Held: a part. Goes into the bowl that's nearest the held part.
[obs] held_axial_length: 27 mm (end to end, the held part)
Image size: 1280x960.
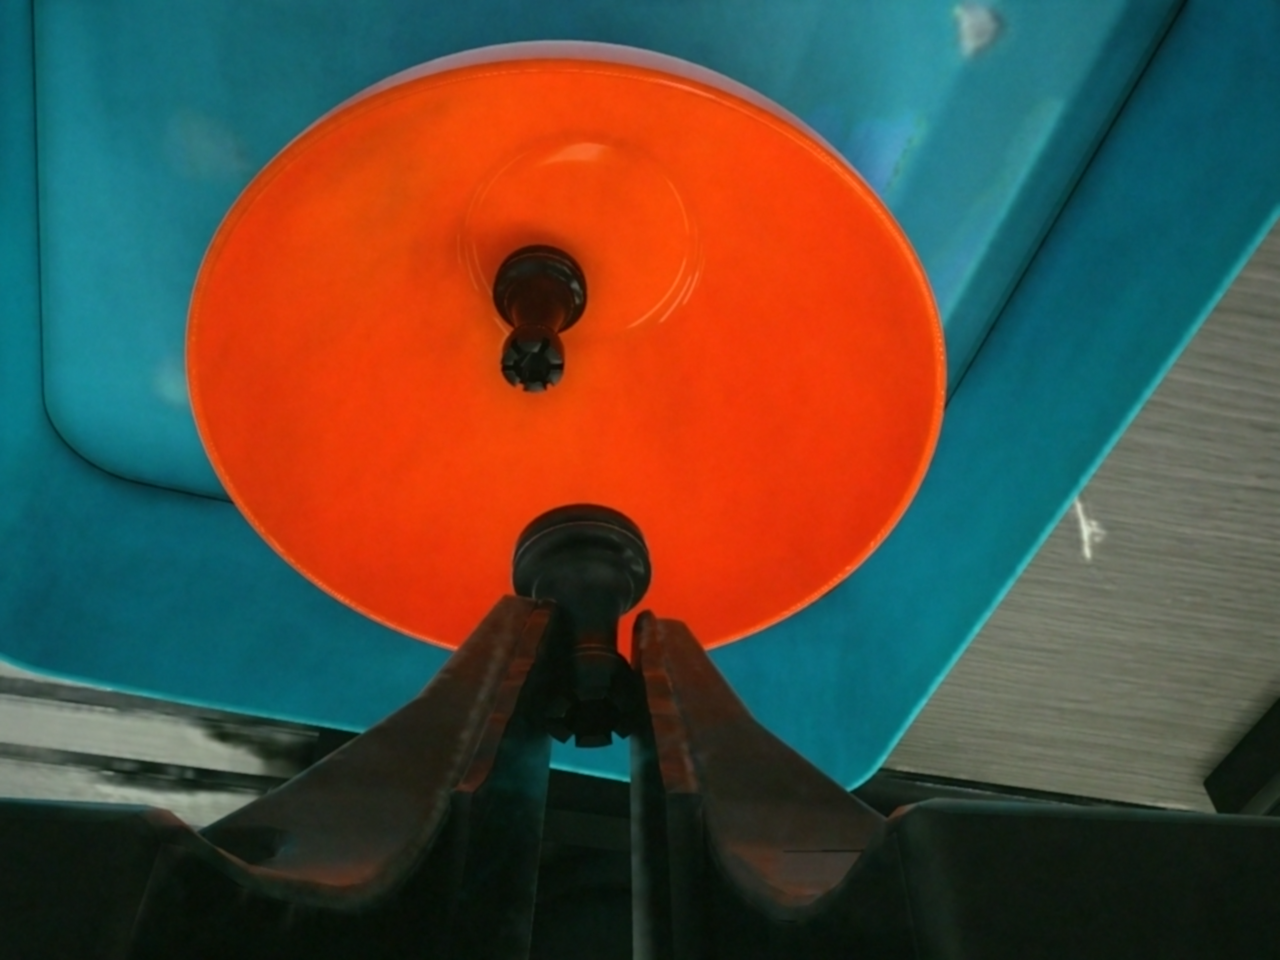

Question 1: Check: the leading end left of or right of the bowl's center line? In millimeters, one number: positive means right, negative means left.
2.6
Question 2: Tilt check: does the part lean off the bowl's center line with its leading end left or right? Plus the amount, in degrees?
left, 4.8°
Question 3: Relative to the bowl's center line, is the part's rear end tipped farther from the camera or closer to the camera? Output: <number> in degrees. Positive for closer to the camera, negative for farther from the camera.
1.4
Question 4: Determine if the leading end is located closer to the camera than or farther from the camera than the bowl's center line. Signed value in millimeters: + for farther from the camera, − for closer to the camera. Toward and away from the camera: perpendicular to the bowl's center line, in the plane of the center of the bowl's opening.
-6.0
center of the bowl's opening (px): (568, 426)
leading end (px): (580, 551)
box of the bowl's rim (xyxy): [195, 74, 933, 662]
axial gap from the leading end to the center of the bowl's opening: 32.9 mm
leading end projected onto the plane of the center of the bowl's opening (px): (587, 396)
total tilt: 5.0°
